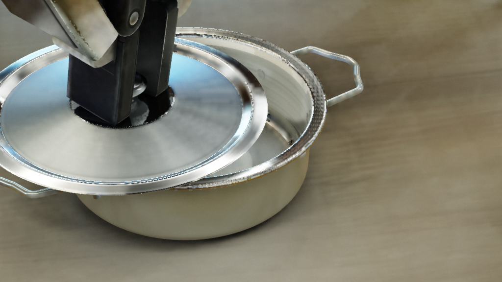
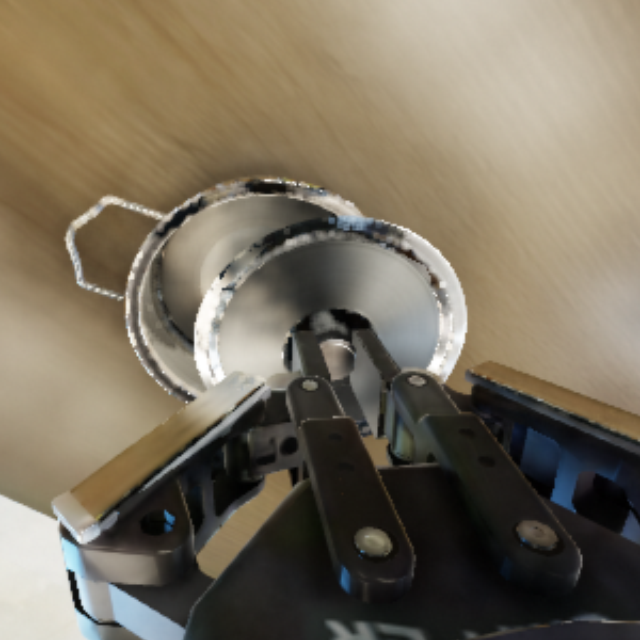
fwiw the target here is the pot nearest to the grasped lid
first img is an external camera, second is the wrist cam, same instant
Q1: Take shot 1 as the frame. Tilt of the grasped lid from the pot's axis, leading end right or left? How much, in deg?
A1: 0 deg

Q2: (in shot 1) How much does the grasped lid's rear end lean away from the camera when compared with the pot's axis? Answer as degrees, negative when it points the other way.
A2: +1

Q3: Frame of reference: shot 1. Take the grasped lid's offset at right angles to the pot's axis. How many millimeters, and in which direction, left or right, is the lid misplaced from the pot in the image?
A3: 22.2 mm, left

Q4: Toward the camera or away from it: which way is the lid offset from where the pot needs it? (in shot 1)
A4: Toward

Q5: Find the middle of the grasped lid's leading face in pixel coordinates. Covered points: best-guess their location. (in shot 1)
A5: (122, 109)

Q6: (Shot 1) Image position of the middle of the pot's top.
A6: (186, 97)

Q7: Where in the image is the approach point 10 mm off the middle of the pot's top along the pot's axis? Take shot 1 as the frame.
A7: (186, 73)

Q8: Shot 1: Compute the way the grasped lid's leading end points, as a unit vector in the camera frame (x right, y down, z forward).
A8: [-0.03, 0.81, 0.58]

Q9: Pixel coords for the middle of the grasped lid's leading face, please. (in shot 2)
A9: (328, 343)

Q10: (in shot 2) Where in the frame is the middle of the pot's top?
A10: (263, 318)

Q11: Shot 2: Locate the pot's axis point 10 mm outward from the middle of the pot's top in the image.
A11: (266, 332)

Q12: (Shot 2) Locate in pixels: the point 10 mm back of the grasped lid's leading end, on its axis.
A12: (333, 359)

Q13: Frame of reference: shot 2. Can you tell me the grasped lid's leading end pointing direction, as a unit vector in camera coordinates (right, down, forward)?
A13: [-0.03, -0.52, 0.85]

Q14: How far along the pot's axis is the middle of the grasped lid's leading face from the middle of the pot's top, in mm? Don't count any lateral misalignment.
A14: 4.2 mm

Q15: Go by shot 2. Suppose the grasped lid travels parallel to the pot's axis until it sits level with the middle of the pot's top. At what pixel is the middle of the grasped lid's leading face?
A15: (326, 337)

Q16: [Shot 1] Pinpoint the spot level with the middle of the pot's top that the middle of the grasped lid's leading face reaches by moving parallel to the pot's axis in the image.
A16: (123, 119)

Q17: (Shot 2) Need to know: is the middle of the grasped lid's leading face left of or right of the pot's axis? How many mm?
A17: right, 20.4 mm
